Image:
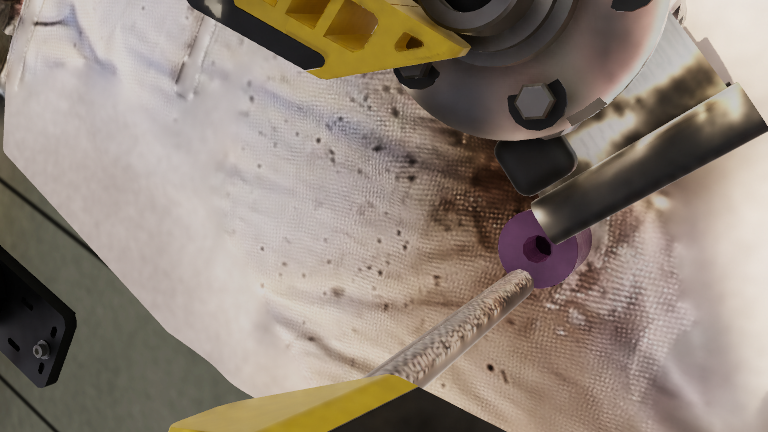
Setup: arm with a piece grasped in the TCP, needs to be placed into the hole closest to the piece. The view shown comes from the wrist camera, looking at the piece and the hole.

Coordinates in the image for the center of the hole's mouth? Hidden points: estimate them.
(536, 249)
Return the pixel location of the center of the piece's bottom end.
(521, 282)
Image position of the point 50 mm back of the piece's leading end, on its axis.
(480, 315)
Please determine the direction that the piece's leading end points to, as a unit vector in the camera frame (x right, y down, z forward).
[0.47, -0.13, 0.87]
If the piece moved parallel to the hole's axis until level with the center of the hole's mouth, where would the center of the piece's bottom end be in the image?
(534, 272)
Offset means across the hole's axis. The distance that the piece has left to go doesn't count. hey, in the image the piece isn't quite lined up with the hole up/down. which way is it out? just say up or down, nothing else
down
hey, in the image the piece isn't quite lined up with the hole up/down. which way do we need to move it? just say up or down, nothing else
up
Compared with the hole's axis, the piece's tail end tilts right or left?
Left
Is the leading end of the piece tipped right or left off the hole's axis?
Right
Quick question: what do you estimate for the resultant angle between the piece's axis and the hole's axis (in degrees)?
3 degrees
